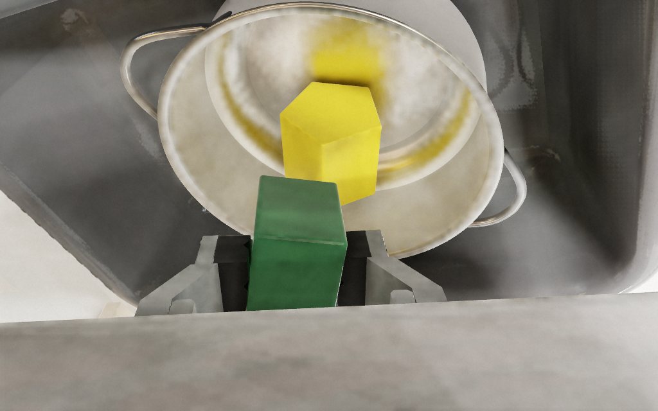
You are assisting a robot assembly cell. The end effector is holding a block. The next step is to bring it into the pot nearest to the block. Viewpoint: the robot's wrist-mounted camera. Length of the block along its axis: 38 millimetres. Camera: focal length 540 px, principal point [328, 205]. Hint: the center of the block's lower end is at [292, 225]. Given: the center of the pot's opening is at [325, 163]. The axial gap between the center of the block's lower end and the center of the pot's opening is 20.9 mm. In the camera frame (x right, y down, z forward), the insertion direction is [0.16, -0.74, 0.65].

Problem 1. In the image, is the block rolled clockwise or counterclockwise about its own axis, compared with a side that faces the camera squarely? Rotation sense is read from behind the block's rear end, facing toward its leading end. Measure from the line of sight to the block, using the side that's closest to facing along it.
Clockwise

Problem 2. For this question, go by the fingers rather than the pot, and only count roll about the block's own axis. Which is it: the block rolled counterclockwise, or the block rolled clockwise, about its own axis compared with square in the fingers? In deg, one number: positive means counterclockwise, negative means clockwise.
-9

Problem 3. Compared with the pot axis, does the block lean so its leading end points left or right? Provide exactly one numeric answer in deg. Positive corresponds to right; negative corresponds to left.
-8

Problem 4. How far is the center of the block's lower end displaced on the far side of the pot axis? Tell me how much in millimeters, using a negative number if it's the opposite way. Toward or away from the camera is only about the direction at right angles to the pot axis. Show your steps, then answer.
Leading end at [292, 225], pot at [325, 163]
Gap along the axis ≈ 20.9 mm
Pushed straight in, it lands at [303, 182]
Its miss has a component of 23.3 px to the far side
Scale that way ≈ 1.89 px/mm
Offset = 23.3 / 1.89 = 12.3 mm
So: 12.3

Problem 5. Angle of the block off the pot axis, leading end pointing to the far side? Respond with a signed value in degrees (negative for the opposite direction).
23

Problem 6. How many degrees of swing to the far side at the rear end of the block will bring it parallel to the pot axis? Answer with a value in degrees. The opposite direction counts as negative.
23
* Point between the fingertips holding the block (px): [293, 248]
